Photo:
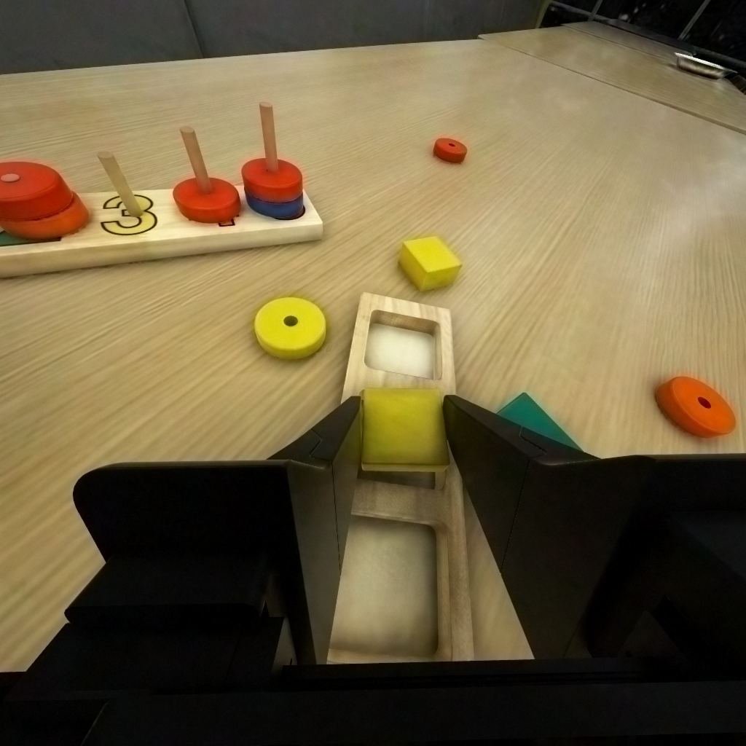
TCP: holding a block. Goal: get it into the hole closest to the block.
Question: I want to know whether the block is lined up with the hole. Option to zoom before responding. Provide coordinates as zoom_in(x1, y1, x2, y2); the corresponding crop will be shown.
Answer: zoom_in(280, 350, 480, 550)
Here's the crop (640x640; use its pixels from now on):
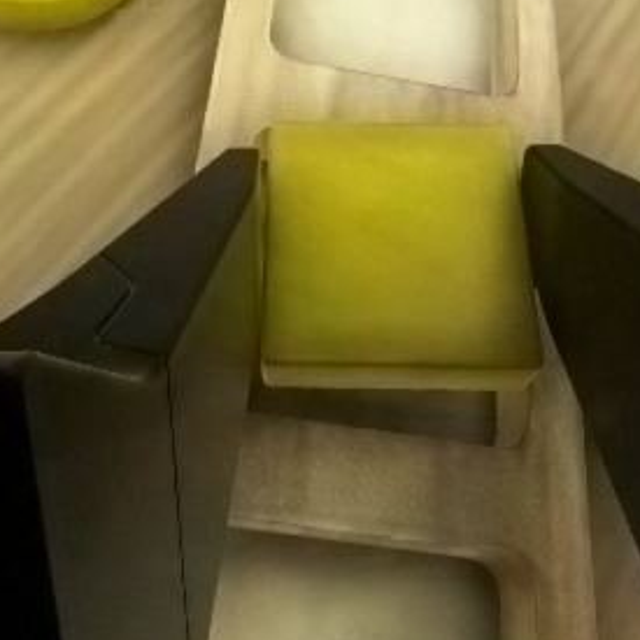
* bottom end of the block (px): [388, 266]
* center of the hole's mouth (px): [383, 273]
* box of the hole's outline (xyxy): [211, 119, 532, 453]
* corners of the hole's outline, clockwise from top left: [255, 119], [522, 166], [532, 453], [211, 406]
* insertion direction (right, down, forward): [-0.16, 0.52, 0.84]
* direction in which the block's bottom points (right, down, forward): [-0.01, 0.55, 0.83]
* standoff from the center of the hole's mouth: 3.1 mm
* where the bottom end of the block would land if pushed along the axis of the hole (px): [382, 273]

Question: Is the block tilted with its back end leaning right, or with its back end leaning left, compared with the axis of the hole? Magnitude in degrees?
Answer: left, 9 deg

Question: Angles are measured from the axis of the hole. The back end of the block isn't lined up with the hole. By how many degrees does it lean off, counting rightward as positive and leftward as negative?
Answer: -9°

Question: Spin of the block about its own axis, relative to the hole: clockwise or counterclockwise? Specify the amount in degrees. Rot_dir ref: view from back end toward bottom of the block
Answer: counterclockwise, 5 deg

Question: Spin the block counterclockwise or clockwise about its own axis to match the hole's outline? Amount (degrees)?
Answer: clockwise, 5 deg
